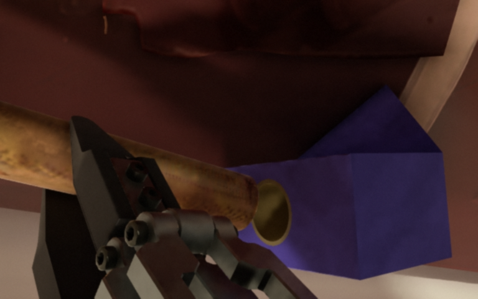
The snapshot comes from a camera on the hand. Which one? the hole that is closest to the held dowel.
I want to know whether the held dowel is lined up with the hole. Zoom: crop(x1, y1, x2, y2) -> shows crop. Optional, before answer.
crop(120, 80, 320, 280)
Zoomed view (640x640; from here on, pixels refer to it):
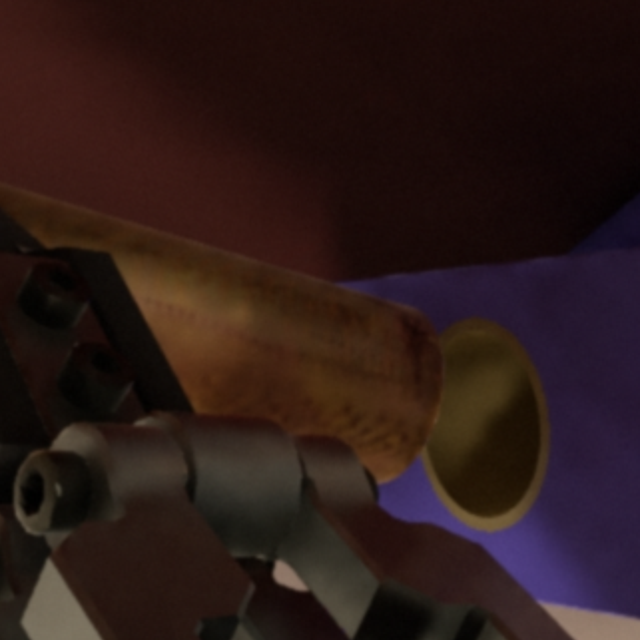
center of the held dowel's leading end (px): x=394, y=395
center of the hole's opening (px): x=478, y=423
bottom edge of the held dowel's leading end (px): x=381, y=484
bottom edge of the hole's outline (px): x=487, y=518
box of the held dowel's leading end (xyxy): [344, 309, 448, 483]
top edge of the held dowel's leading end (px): x=406, y=309
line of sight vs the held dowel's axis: 57°
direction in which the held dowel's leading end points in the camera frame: [0.81, 0.27, 0.51]
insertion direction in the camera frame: [0.82, 0.00, 0.58]
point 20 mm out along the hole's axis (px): x=355, y=436
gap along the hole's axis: 12.7 mm
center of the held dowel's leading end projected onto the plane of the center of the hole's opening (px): x=470, y=388
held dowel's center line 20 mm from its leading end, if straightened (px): x=262, y=406
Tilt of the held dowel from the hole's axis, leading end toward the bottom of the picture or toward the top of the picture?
down
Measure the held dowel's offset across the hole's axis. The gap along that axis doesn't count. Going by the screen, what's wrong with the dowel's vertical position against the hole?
It's high
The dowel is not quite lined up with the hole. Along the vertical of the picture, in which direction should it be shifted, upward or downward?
Downward
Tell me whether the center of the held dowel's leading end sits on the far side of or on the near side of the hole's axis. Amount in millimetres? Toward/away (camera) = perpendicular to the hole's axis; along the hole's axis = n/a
1.0 mm to the far side
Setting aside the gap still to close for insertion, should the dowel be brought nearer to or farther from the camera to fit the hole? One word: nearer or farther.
nearer
